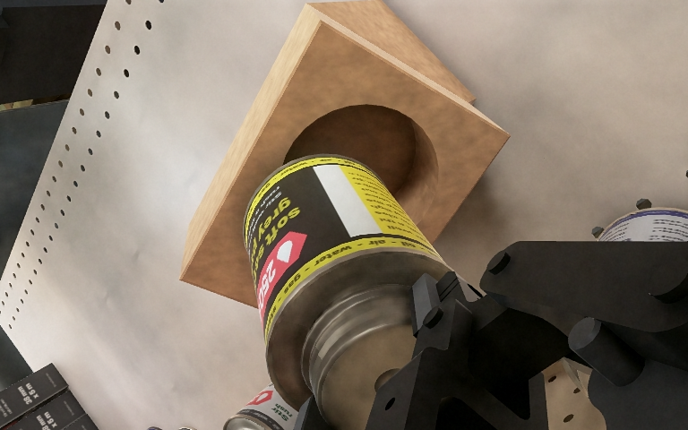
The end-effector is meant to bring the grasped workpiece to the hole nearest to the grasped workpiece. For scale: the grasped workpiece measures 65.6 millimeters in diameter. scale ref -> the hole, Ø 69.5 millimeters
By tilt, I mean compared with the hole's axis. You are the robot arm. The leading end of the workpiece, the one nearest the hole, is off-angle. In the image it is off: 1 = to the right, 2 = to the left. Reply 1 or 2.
2

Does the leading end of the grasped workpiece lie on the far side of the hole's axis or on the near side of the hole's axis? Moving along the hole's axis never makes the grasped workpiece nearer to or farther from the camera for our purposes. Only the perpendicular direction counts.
far side

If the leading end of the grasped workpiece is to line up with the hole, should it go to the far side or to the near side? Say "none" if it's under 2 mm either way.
near side

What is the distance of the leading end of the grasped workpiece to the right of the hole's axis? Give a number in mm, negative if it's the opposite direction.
-22.5
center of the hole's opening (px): [360, 183]
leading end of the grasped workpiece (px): [320, 225]
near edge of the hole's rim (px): [336, 109]
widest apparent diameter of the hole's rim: 162 px
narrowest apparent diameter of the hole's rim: 144 px
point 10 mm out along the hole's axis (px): [365, 193]
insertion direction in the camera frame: [-0.16, -0.46, 0.87]
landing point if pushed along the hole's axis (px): [318, 219]
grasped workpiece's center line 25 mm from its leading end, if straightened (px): [328, 255]
